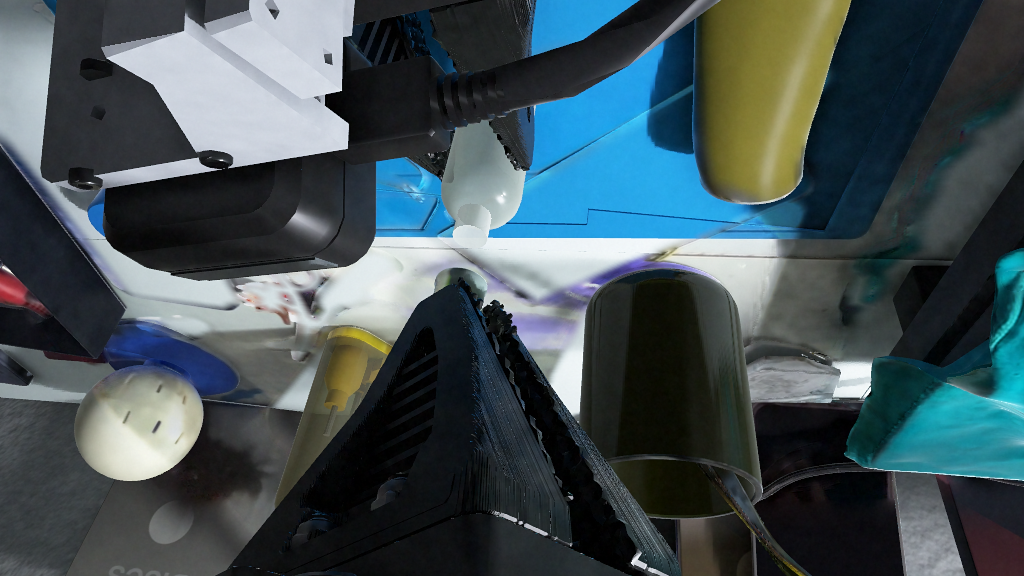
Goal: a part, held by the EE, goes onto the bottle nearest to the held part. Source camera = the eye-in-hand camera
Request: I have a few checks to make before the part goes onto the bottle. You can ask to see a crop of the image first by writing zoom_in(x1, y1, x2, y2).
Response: zoom_in(390, 180, 530, 320)
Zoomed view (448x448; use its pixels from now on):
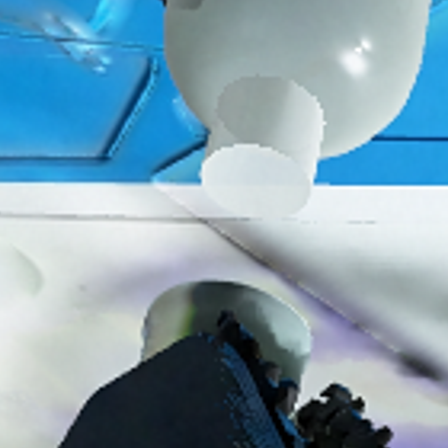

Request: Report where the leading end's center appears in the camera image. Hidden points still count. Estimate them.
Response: (228, 332)

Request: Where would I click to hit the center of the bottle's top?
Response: (255, 183)

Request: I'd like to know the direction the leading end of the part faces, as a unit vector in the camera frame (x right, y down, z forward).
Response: [0.12, -0.80, 0.59]

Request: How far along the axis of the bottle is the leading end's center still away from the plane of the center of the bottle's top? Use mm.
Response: 21.9 mm

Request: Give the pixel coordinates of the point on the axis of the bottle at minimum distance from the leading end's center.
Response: (216, 365)

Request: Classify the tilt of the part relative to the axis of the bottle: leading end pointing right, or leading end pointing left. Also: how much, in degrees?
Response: 0°

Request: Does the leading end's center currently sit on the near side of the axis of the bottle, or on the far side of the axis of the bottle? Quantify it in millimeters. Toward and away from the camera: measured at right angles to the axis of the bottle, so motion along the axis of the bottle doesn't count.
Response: near side, 5.4 mm

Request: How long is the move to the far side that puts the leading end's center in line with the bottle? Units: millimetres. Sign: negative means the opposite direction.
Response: 5.4
